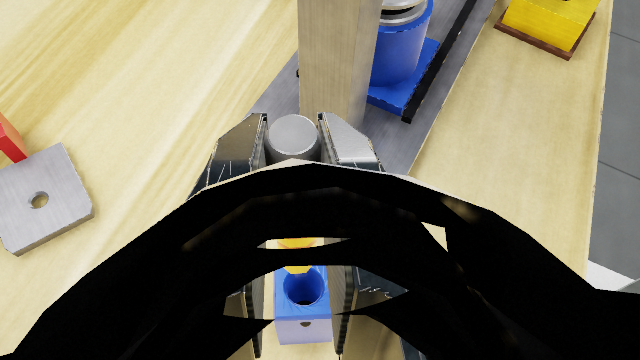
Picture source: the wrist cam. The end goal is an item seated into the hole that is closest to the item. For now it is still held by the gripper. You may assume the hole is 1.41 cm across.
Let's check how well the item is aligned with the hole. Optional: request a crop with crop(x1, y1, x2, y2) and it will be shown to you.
crop(230, 220, 330, 320)
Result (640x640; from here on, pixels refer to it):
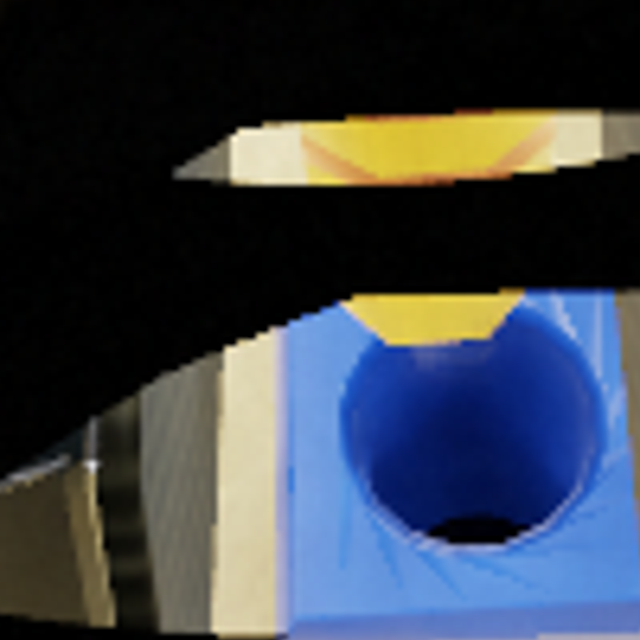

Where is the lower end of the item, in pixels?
(431, 236)

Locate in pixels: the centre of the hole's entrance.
(473, 423)

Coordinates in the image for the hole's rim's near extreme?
(478, 549)

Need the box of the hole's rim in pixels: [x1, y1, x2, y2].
[348, 304, 597, 548]

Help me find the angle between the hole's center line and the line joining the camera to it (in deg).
18°

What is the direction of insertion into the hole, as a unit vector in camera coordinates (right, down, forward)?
[-0.02, 0.51, 0.86]

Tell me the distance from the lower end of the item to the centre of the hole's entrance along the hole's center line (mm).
31.1 mm

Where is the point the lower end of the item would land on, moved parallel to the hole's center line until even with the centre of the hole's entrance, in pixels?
(441, 425)
